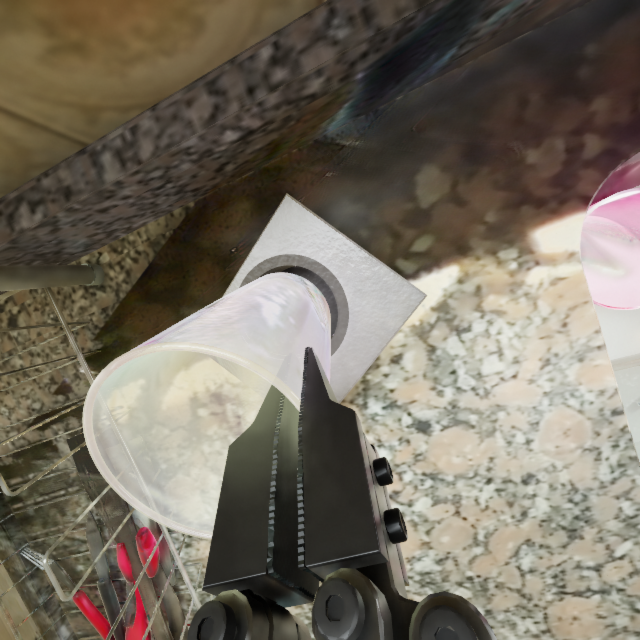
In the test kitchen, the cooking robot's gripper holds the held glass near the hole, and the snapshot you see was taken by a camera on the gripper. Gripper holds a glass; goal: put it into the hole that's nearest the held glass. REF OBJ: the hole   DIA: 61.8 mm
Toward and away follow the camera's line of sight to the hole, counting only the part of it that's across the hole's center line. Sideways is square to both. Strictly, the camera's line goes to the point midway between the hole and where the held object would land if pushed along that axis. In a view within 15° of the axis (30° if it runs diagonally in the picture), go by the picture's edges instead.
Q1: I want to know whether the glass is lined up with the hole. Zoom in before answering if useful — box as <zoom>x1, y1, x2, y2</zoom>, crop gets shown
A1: <zoom>140, 260, 430, 550</zoom>
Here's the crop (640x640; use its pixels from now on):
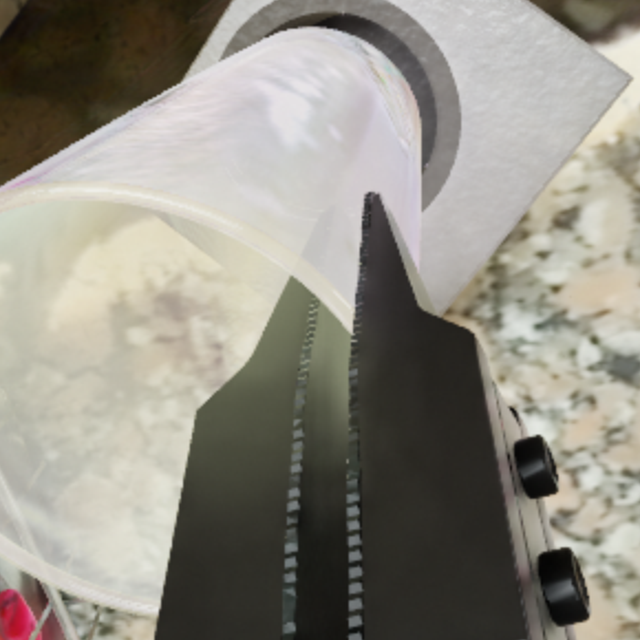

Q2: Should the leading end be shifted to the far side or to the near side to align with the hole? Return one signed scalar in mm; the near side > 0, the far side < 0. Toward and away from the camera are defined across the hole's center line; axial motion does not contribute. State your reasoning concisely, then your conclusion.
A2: Leading end at (320, 125), hole at (331, 119)
Gap along the axis ≈ 12.3 mm
Pushed straight in, it lands at (332, 118)
Its miss has a component of 1.6 px to the near side
Scale that way ≈ 3.29 px/mm
Offset = 1.6 / 3.29 = 0.5 mm
Answer: -0.5

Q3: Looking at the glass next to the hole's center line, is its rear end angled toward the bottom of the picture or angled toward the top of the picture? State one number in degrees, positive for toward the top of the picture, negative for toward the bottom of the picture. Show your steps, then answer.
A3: Leading end at (320, 125)
50 mm back along its center line: (270, 209)
If it were straight, that would be at (252, 163)
The difference has a component of 49.8 px toward the bottom of the picture
At about 4.89 px/mm, that's 49.8 / 4.89 = 10.2 mm
Its rear end leans asin(10.2 / 50) = 12° that way, so its leading end points toward the top of the picture
Answer: -12

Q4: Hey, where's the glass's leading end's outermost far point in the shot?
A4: (241, 168)

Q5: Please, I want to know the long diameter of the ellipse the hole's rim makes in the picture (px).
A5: 213 px

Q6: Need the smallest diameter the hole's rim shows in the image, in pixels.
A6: 202 px

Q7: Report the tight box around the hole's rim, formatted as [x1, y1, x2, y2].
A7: [230, 11, 436, 221]

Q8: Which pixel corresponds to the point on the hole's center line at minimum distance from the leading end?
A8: (319, 126)
